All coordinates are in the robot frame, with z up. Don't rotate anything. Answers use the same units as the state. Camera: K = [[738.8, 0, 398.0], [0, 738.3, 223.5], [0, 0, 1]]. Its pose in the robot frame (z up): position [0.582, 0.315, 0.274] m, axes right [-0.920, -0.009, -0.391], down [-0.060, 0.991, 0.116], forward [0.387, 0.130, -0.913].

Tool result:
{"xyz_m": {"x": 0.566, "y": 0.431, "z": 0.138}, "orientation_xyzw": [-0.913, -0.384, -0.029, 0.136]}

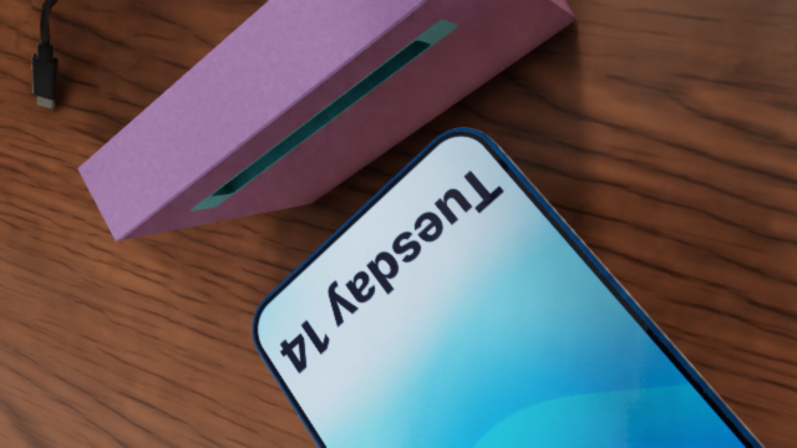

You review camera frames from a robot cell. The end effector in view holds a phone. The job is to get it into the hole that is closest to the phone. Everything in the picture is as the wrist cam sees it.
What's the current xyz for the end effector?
{"x": 0.566, "y": 0.431, "z": 0.138}
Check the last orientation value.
[-0.913, -0.384, -0.029, 0.136]
